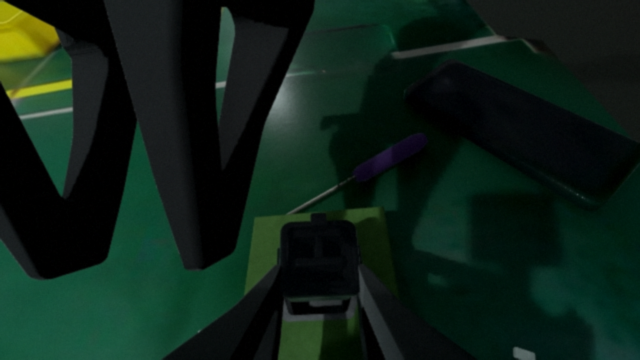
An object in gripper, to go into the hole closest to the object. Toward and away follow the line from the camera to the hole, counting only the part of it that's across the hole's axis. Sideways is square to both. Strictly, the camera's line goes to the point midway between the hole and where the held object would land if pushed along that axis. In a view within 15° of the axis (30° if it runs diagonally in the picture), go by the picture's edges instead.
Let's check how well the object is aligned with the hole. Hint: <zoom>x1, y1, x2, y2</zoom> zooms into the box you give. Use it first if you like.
<zoom>270, 210, 420, 360</zoom>
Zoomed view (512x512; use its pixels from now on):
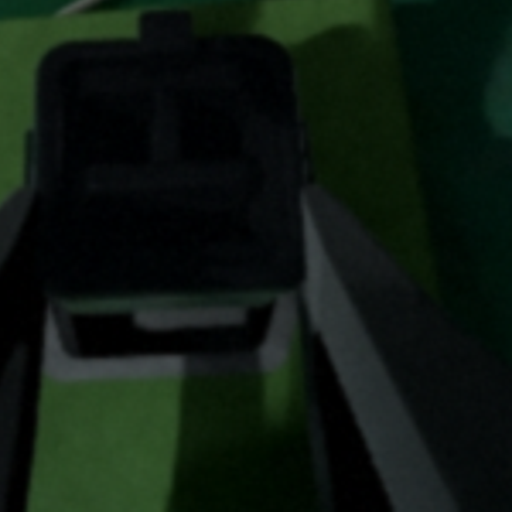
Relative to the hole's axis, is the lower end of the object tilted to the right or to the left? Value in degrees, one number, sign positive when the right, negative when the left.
-6
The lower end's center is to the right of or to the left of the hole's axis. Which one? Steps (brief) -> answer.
Lower end at [165, 204], hole at [162, 252]
Gap along the axis ≈ 22.0 mm
Pushed straight in, it lands at [186, 253]
Its miss has a component of 21.3 px to the right
Scale that way ≈ 6.79 px/mm
Offset = 21.3 / 6.79 = 3.1 mm
Final answer: Right
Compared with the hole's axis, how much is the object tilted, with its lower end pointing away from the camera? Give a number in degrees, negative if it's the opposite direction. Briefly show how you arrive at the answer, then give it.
Lower end at [165, 204]
20 mm back along its center line: [169, 163]
If it were straight, that would be at [139, 146]
The difference has a component of 27.3 px nearer to the camera
At about 8.29 px/mm, that's 27.3 / 8.29 = 3.3 mm
Its top leans asin(3.3 / 20) = 9° that way, so its lower end points further from the camera
Final answer: 9
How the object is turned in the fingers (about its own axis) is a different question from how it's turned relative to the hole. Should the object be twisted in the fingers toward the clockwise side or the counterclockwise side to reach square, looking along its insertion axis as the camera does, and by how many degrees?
the clockwise side, 2 degrees
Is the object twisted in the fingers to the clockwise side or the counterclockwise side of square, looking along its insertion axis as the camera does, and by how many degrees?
the counterclockwise side, 2 degrees
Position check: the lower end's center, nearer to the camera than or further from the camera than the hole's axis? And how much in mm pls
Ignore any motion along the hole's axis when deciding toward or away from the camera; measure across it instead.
1.9 mm nearer
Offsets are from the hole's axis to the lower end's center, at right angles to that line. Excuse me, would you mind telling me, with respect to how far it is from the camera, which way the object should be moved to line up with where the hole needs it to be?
Farther from the camera
